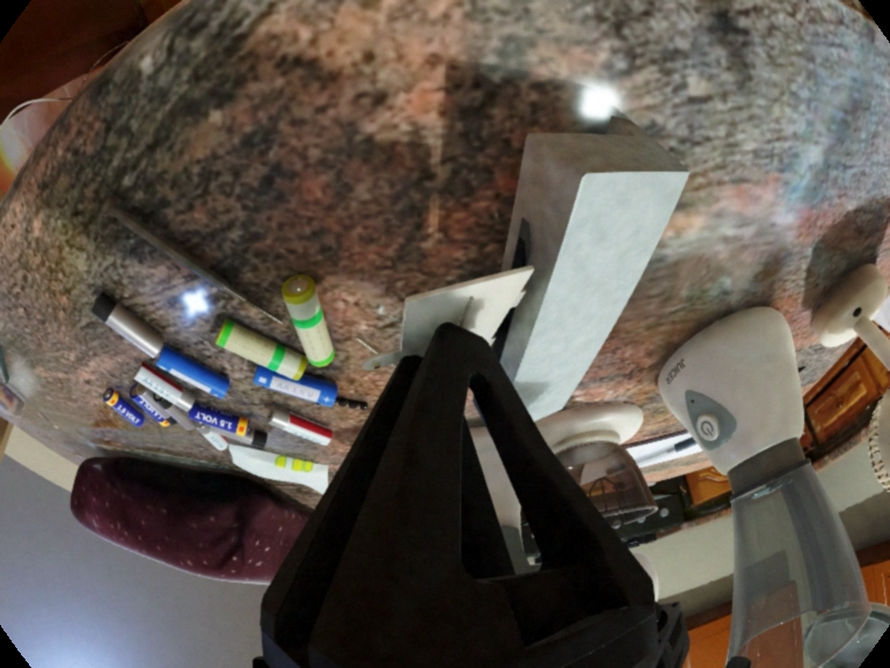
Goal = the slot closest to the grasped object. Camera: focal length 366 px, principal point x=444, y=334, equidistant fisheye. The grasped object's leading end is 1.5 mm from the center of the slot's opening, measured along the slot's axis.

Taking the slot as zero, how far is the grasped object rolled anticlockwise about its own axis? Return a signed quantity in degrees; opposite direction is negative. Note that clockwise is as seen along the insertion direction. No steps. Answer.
-14

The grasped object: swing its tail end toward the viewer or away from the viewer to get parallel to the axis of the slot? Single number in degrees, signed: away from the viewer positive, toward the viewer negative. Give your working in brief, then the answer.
If it were straight, the grasped object would be seen about 64° from end-on
It's seen about 63° from end-on
Its tail end leans 64 - 63 = 1° toward the viewer, so its leading end points away from the viewer
Answer: 1
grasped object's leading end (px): x=505, y=322
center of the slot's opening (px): x=505, y=319
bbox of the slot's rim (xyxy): [489, 237, 525, 372]
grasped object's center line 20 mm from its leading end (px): x=444, y=341
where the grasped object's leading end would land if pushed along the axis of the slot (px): x=509, y=320
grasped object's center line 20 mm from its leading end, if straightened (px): x=443, y=341
